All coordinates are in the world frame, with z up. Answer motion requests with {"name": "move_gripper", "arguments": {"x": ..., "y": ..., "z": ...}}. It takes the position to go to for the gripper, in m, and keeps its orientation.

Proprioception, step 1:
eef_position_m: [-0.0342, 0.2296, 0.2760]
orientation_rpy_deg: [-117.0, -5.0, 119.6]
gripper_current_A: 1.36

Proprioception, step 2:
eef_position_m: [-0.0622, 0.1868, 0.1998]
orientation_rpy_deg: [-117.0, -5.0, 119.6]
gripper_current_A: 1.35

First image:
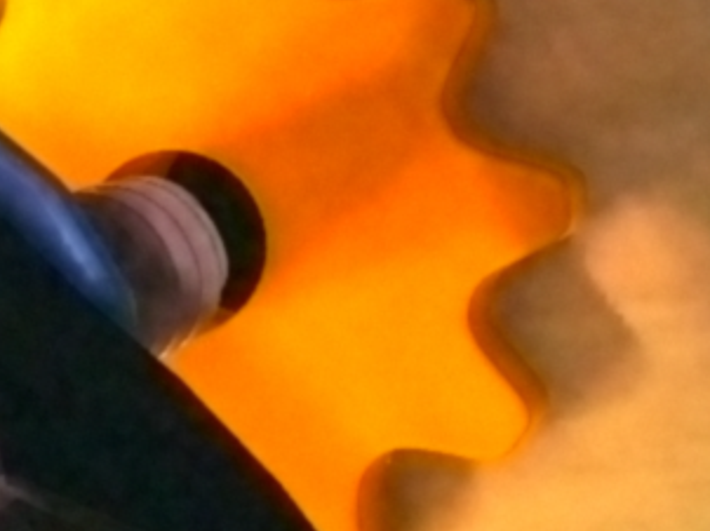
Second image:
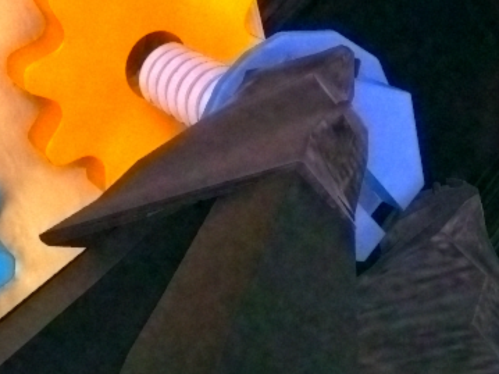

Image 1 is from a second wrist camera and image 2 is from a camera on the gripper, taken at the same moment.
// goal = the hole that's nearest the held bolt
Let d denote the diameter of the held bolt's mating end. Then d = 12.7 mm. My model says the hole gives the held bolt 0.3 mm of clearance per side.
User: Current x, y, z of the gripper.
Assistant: [-0.0622, 0.1868, 0.1998]

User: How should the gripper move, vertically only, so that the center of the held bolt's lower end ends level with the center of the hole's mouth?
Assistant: {"name": "move_gripper", "arguments": {"x": -0.0622, "y": 0.1868, "z": 0.1962}}

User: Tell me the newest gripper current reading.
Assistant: 1.35 A

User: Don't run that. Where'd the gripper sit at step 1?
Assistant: [-0.0342, 0.2296, 0.2760]

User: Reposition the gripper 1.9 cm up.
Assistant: {"name": "move_gripper", "arguments": {"x": -0.0622, "y": 0.1868, "z": 0.2188}}
